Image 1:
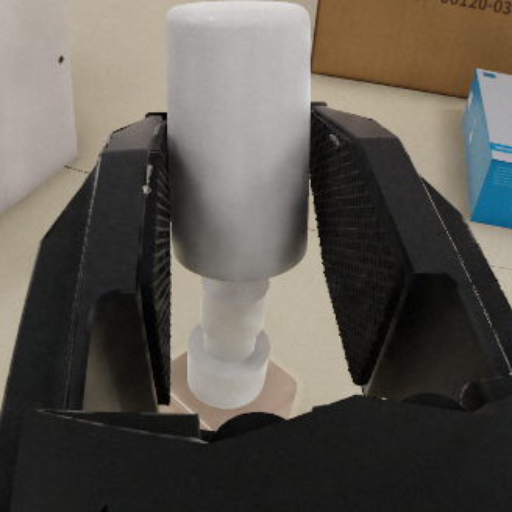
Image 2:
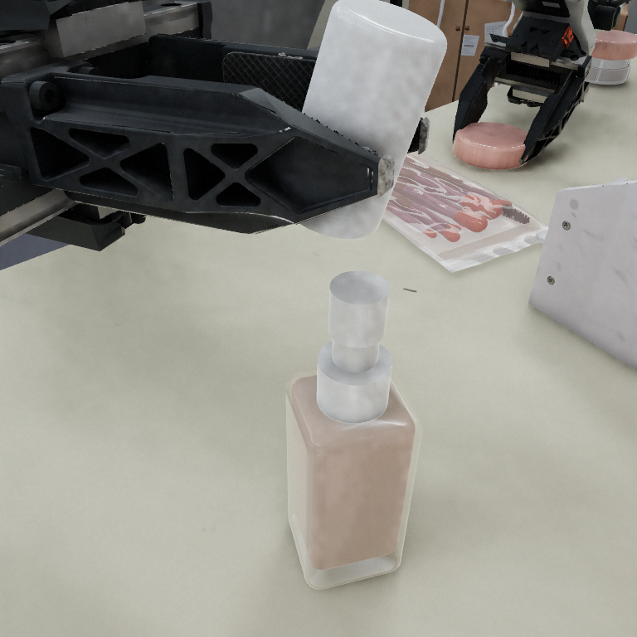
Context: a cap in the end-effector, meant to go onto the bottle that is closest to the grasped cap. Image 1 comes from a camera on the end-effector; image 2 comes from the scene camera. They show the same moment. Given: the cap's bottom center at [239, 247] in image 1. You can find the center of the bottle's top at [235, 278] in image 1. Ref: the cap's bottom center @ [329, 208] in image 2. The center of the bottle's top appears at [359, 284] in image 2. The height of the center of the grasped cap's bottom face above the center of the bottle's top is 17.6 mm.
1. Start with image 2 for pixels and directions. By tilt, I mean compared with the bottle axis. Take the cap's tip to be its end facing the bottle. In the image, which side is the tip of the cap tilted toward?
Left
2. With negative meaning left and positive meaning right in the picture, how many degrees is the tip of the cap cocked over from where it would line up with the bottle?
-15°
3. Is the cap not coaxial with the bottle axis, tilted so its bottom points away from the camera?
Yes
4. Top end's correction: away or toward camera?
away
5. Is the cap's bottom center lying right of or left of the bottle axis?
Left
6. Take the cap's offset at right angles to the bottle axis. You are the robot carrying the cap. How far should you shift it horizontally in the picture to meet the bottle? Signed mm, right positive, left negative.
+7.9 mm
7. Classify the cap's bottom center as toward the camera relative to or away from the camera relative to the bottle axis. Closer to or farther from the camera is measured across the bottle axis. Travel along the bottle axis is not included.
Away
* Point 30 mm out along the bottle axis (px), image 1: [247, 162]
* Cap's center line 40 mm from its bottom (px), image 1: [237, 21]
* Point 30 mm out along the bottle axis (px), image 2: [367, 166]
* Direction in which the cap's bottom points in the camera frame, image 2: [-0.27, 0.73, 0.62]
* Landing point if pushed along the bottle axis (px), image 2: [327, 272]
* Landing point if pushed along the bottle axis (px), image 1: [233, 310]
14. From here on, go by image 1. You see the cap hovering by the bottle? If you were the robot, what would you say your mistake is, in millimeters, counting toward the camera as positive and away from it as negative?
+9.0 mm
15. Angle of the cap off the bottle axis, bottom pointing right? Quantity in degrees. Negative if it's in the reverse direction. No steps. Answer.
5
